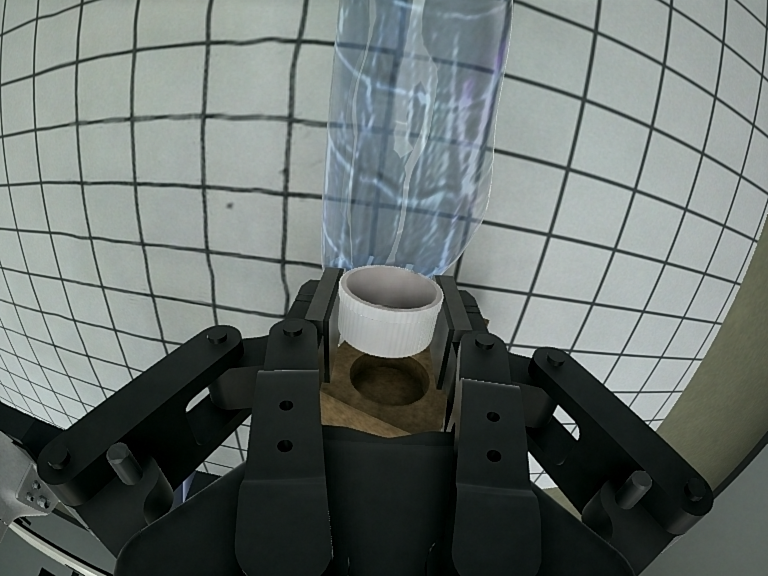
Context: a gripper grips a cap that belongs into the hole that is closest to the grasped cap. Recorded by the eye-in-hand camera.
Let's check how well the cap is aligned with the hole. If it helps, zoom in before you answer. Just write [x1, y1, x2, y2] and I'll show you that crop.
[230, 220, 490, 480]
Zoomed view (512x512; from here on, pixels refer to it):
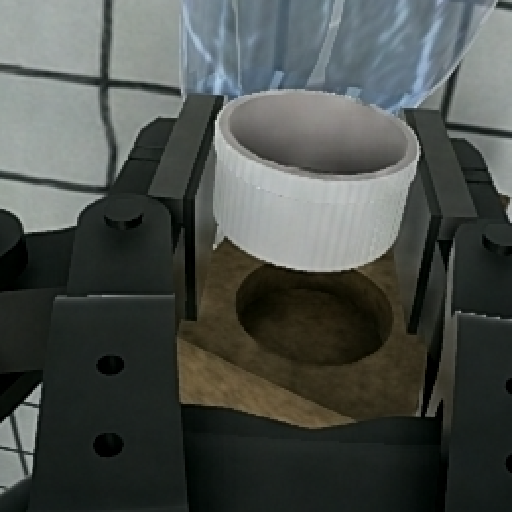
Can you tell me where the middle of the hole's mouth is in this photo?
[315, 307]
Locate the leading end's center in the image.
[305, 218]
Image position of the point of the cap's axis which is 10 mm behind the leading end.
[313, 166]
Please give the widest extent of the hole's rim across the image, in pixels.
159
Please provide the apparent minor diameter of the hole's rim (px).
108
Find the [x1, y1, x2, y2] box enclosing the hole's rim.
[235, 256, 392, 366]
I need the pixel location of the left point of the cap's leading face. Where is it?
[214, 202]
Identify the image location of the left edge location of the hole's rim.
[236, 292]
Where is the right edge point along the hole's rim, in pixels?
[393, 320]
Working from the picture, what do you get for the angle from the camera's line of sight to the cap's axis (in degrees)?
58
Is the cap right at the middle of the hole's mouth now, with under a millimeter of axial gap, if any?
no
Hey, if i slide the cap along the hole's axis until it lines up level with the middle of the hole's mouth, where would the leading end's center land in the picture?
[285, 337]
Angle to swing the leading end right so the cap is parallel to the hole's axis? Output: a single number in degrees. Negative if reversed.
-1
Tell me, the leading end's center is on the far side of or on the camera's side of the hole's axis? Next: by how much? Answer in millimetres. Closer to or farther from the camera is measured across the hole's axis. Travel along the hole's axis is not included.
9.8 mm to the camera's side
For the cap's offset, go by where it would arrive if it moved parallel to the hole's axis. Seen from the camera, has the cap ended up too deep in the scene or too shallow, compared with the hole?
Too shallow
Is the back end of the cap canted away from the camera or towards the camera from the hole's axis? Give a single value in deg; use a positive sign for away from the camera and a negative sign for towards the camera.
4
